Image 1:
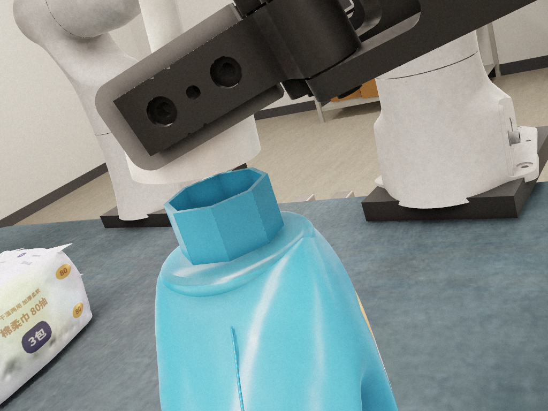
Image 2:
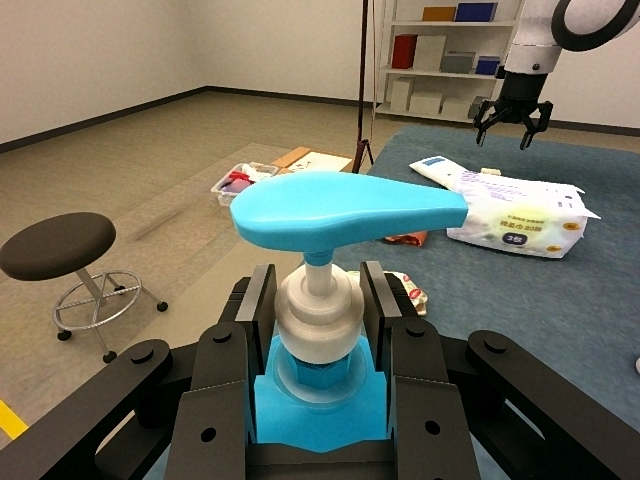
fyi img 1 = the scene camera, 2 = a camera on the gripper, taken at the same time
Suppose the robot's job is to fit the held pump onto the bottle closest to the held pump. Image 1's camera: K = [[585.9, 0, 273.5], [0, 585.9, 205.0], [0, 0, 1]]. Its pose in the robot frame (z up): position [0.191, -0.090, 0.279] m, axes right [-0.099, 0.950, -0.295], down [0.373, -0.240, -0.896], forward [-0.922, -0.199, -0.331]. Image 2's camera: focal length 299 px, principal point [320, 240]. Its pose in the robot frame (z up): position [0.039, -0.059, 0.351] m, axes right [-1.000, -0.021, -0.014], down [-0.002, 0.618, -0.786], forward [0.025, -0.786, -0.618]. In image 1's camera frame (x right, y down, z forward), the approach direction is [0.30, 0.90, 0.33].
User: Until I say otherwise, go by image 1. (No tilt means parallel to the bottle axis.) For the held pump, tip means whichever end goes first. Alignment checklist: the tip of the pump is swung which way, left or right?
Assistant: left
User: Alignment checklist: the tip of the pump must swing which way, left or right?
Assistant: right
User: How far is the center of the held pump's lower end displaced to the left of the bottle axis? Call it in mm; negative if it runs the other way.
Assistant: 2
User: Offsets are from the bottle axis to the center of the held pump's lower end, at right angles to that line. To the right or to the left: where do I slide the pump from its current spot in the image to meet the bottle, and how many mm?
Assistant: To the right, 2 mm
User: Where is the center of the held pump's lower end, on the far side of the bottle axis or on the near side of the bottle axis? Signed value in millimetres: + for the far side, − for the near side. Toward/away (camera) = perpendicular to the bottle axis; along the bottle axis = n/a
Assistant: 1
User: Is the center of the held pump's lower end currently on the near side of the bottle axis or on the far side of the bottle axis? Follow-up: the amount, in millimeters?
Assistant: Far side, 1 mm
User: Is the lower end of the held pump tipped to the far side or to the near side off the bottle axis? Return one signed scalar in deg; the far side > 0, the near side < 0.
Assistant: 2
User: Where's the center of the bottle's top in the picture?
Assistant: [215, 188]
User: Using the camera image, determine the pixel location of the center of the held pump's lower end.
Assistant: [196, 160]
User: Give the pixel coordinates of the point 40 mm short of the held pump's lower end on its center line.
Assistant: [159, 7]
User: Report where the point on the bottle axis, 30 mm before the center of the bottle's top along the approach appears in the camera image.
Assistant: [176, 83]
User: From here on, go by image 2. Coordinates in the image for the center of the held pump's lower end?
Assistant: [319, 322]
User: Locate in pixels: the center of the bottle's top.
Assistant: [319, 339]
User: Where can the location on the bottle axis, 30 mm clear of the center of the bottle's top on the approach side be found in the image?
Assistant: [318, 293]
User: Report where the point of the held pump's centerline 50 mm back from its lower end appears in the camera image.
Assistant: [317, 240]
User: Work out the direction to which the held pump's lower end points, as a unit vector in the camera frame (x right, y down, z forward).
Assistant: [0.01, 0.71, 0.71]
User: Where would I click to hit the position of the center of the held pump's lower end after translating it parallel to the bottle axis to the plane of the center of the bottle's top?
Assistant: [320, 335]
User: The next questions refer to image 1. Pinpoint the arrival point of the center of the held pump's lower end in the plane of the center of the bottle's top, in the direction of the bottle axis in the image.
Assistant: [207, 190]
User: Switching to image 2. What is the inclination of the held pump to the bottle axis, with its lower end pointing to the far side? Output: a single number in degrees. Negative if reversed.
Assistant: 7
